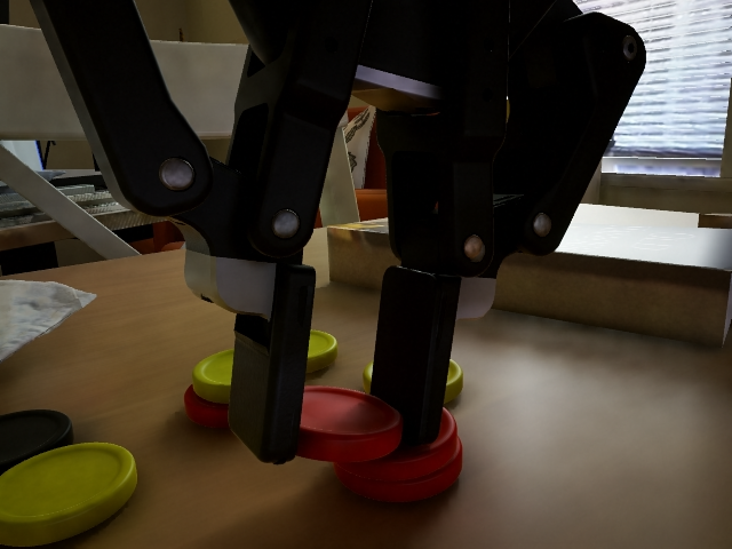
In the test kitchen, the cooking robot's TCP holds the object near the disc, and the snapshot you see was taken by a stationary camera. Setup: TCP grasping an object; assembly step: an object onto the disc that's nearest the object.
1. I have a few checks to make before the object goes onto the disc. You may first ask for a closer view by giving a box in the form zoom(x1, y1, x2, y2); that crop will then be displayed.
zoom(210, 119, 640, 549)
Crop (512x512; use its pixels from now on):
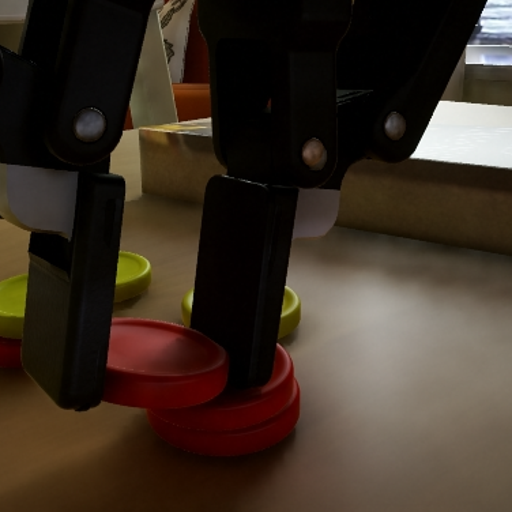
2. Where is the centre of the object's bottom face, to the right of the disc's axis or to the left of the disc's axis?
Left
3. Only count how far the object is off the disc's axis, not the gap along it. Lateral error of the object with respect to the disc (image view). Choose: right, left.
Left
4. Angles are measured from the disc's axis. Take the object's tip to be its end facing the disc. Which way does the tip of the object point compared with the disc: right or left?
Left
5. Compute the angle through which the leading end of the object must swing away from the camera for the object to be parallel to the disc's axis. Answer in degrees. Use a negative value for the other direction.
9
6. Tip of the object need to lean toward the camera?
No
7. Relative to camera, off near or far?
Near
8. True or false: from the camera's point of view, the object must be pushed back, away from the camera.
True
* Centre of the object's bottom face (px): (141, 372)
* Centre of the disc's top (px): (214, 360)
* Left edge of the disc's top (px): (135, 365)
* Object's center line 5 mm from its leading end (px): (144, 346)
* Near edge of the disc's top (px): (221, 405)
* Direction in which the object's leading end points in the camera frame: [-0.12, 0.99, 0.09]
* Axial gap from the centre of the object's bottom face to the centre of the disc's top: 0.42 cm
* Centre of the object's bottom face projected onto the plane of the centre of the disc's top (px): (142, 393)
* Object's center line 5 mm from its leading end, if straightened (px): (139, 348)
